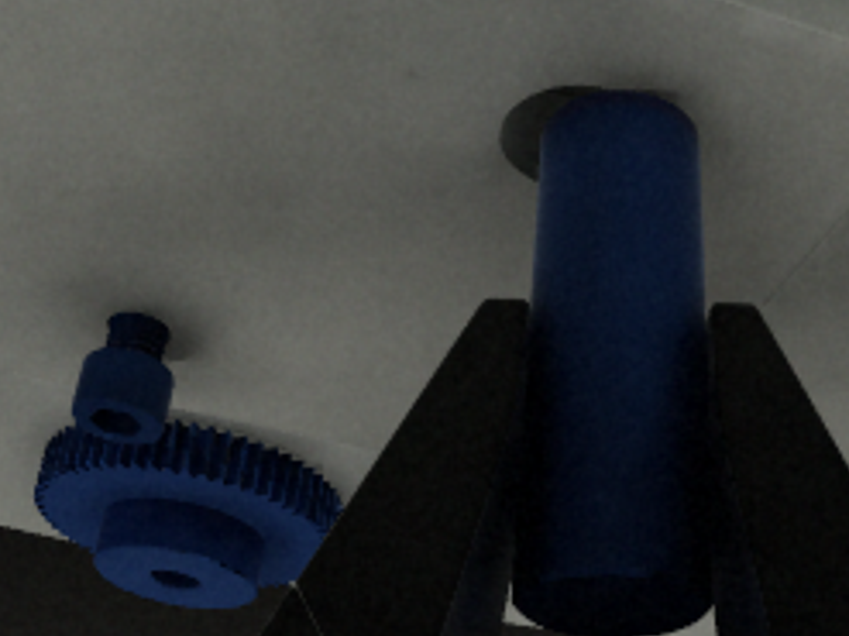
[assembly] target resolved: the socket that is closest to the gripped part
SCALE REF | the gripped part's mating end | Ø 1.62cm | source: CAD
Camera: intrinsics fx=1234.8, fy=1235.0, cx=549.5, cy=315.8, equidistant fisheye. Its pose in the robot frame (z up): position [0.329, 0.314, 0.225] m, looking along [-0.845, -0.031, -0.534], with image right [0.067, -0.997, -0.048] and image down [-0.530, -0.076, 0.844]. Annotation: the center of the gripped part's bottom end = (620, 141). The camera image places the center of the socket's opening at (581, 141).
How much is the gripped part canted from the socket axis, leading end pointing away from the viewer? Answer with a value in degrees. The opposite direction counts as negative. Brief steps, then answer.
Leading end at (620, 141)
30 mm back along its center line: (617, 398)
If it were straight, that would be at (614, 401)
The difference has a component of 3.6 px toward the viewer
At about 5.43 px/mm, that's 3.6 / 5.43 = 0.7 mm
Its back end leans asin(0.7 / 30) = 1° that way, so its leading end points away from the viewer
=> +1

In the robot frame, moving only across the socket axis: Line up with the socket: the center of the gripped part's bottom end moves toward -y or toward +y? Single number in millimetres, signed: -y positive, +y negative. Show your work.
Move to the right ≈ -4.0 mm, along [0.08, -1.00, 0.00]
Move away from the viewer ≈ 2.3 mm, along [-1.00, -0.08, 0.00]
y: -4.0 × -1.0 + 2.3 × -0.08 = 3.8 mm
=> -3.8

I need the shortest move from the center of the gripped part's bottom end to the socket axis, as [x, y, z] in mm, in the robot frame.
[-2.6, 3.8, 0.0]

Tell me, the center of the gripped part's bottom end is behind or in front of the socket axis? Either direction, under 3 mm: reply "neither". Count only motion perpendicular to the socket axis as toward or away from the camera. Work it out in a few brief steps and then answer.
Leading end at (620, 141), socket at (581, 141)
Gap along the axis ≈ 1.7 mm
Pushed straight in, it lands at (620, 128)
Its miss has a component of 14.3 px toward the viewer
Scale that way ≈ 6.3 px/mm
Offset = 14.3 / 6.3 = 2.3 mm
=> neither

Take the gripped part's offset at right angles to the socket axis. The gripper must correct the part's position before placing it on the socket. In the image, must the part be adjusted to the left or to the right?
To the left

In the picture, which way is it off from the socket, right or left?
right

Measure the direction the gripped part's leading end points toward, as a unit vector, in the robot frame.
[-0.02, 0.00, -1.00]
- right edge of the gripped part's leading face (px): (699, 143)
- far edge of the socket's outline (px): (580, 191)
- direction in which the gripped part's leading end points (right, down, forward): [0.04, -0.83, 0.55]
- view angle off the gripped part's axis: 48°
